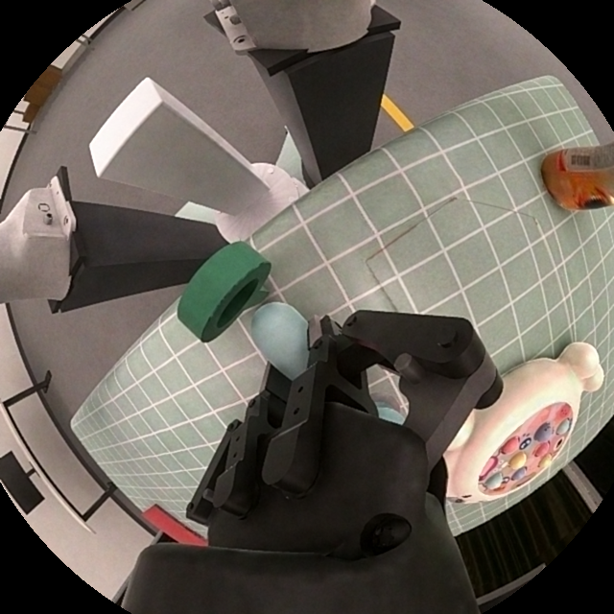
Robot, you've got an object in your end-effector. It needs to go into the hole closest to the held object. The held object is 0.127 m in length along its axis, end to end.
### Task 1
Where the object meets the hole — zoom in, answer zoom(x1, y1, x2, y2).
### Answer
zoom(180, 210, 340, 370)
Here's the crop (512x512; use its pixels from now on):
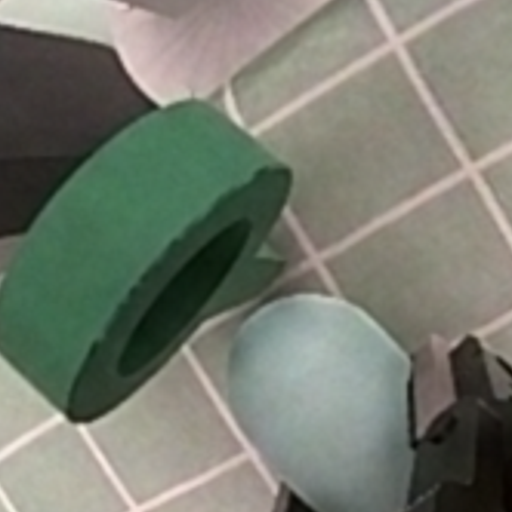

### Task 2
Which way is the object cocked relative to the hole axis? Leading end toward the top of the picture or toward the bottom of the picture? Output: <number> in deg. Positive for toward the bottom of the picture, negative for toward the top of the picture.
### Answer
-9

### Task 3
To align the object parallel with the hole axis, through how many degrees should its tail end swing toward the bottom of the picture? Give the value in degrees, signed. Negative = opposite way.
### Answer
-9

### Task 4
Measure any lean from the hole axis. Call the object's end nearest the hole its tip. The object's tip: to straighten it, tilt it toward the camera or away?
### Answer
Toward, by 4°.

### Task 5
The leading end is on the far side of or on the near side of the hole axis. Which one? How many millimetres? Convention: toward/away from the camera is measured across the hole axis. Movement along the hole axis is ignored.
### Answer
Hard to tell from this view: somewhere between 4.0 mm to the near side and 8.0 mm to the far side. A closer look or another angle would help.

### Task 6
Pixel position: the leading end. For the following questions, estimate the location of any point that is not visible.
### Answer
[253, 316]

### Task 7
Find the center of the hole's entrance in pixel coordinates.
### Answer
[185, 299]

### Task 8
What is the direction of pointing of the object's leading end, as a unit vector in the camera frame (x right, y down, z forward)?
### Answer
[-0.67, -0.74, 0.09]

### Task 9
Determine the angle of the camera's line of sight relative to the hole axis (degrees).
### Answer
78

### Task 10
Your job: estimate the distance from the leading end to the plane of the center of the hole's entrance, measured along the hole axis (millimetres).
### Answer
11.0

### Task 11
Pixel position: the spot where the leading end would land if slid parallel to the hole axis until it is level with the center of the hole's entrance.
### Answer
[208, 278]
